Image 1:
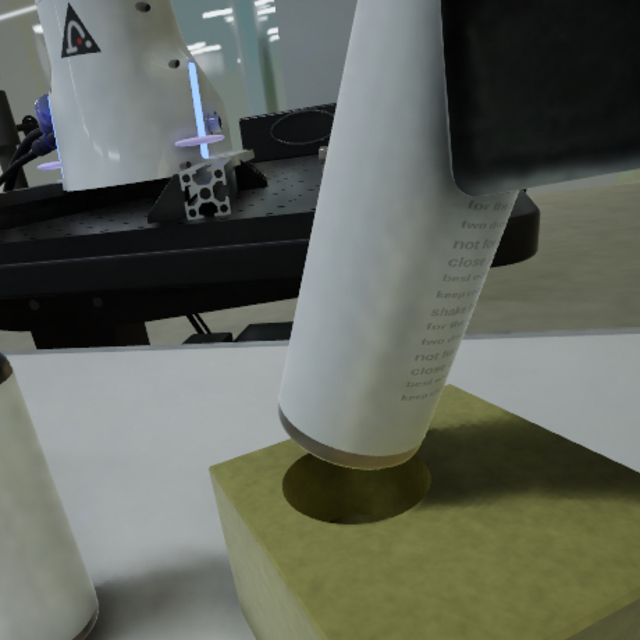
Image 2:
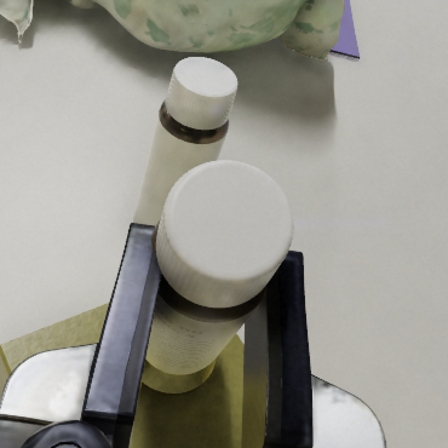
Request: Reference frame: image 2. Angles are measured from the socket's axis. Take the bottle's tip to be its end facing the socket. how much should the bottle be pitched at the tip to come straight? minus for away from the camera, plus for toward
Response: +19.0°

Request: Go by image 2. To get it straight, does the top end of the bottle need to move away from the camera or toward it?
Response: Away

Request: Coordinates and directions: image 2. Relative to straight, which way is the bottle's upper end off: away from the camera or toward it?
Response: Its upper end is off toward the camera.
